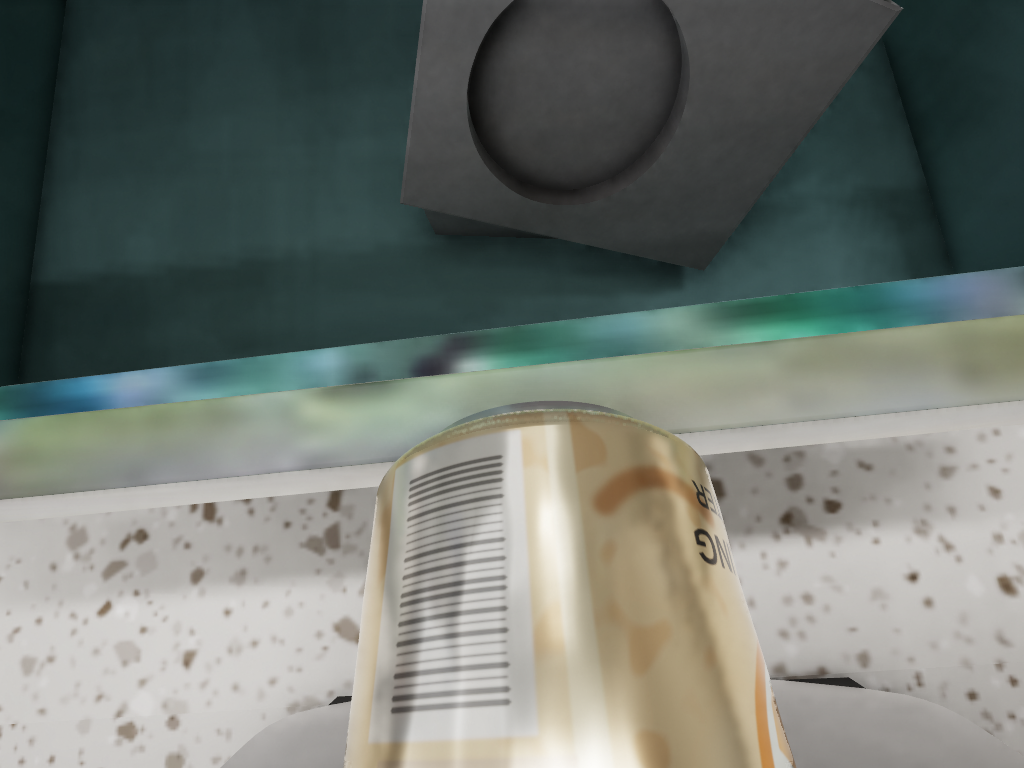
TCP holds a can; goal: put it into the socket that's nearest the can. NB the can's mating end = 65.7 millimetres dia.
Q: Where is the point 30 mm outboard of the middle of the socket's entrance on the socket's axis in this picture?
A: (588, 157)

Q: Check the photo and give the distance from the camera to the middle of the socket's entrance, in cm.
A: 18.2 cm

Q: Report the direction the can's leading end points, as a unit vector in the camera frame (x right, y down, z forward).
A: [-0.04, -0.82, 0.57]

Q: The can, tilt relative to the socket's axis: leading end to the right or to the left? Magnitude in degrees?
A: 0°

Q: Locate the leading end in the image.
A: (538, 460)

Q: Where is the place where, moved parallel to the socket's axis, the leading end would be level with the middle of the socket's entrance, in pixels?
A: (516, 172)

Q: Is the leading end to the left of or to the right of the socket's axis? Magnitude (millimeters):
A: 23 mm left

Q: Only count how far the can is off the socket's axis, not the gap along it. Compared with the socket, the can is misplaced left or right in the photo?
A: Left

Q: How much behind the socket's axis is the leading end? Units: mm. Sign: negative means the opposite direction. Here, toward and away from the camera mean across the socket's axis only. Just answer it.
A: +17

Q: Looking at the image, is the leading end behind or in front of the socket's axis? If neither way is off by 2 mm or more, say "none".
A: Behind

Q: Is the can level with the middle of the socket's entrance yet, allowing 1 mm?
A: No

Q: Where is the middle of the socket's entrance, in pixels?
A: (576, 108)

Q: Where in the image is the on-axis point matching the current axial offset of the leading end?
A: (647, 402)

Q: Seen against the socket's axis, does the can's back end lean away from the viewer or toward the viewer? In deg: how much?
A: 1° away

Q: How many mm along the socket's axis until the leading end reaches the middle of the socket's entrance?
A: 114 mm

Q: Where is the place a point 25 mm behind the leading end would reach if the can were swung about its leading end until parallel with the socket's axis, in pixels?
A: (547, 580)
